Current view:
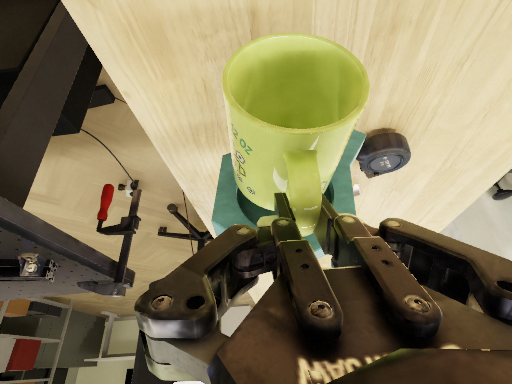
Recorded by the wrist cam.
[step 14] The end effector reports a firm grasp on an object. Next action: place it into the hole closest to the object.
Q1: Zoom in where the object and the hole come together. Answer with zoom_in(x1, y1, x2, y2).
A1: zoom_in(160, 0, 460, 300)
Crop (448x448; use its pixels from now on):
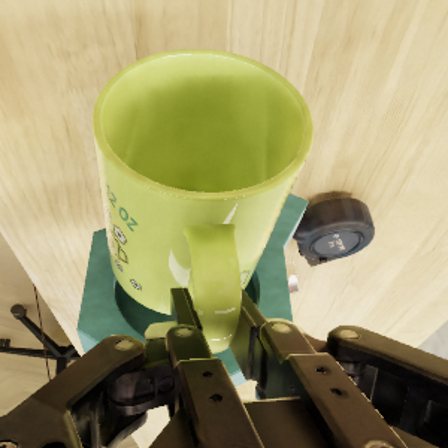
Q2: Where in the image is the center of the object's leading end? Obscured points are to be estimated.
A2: (181, 251)
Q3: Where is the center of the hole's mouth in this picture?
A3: (186, 282)
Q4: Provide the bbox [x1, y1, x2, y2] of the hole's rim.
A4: [113, 226, 259, 350]
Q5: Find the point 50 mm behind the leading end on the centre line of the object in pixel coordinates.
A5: (190, 193)
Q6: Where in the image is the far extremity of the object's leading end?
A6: (189, 197)
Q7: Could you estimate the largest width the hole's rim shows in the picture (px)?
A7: 147 px
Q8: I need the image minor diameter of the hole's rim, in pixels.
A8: 124 px
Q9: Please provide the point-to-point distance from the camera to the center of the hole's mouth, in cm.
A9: 25.7 cm
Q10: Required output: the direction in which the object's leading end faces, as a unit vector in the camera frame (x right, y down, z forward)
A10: [-0.01, 0.49, 0.87]
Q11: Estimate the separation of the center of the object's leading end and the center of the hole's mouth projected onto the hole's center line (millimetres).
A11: 17.8 mm
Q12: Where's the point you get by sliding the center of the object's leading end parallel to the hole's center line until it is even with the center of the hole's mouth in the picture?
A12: (179, 268)
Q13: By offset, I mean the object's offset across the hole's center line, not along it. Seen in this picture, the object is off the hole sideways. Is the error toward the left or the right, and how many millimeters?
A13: Toward the left, 5.2 mm
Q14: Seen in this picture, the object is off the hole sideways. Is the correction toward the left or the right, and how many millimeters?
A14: Toward the right, 5.2 mm
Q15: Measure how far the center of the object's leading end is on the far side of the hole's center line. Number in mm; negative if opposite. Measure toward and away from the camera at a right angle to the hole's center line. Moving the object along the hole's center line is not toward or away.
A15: 9.5
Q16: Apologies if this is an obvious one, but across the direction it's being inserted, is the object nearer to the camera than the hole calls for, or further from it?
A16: further
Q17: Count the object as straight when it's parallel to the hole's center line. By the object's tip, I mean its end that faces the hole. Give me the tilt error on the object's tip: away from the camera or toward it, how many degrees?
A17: Away from the camera, 2°
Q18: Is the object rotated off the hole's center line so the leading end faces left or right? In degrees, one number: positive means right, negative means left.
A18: -1
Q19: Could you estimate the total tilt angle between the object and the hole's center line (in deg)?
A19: 2°
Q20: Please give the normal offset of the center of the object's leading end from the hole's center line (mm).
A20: 10.9 mm
